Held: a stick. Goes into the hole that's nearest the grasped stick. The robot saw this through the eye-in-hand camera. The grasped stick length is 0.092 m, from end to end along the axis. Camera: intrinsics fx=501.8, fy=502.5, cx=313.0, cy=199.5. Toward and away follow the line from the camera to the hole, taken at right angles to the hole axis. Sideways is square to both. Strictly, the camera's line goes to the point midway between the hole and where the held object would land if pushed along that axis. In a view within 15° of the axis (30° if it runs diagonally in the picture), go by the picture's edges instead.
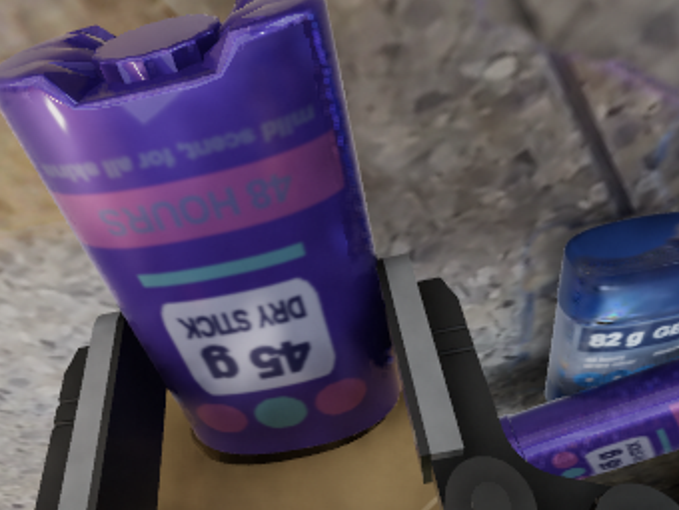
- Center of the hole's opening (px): [290, 400]
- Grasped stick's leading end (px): [295, 395]
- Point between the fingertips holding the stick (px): [263, 318]
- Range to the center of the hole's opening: 13.8 cm
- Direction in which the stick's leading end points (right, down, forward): [0.21, 0.80, 0.56]
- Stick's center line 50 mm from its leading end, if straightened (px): [225, 260]
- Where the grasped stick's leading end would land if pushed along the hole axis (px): [299, 403]
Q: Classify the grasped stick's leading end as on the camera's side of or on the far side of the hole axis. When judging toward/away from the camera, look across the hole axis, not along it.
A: Camera's side
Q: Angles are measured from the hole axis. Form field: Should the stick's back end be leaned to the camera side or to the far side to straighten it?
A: The back end should be leaned 3° to the camera side.
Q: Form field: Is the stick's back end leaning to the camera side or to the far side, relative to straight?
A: The back end leans 3° to the far side.
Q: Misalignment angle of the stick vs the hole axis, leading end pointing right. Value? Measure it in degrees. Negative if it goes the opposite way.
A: -4
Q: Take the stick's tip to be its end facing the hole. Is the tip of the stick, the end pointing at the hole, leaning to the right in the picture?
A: No
